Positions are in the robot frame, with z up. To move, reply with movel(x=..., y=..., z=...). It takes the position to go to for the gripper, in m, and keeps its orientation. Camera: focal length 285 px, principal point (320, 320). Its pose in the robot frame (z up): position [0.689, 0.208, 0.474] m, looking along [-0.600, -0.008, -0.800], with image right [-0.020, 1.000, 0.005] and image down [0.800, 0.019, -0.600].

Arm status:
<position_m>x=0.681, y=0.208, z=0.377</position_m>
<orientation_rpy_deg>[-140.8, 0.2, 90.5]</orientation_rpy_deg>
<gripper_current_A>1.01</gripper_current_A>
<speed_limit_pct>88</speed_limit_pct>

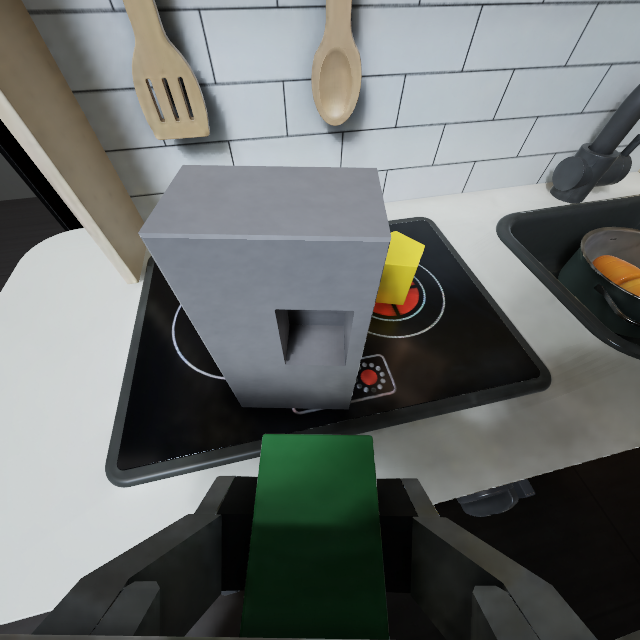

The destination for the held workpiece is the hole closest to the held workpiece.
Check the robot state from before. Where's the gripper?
x=0.681, y=0.208, z=0.377

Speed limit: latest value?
88%

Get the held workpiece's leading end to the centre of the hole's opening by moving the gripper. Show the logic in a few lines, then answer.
Now at x=0.681, y=0.208, z=0.377
Move by x=-0.040, y=-0.002, z=-0.005
x: 0.681 - 0.040 = 0.641
y: 0.208 - 0.002 = 0.206
z: 0.377 - 0.005 = 0.372
=> movel(x=0.641, y=0.206, z=0.372)

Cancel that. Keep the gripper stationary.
movel(x=0.681, y=0.208, z=0.377)
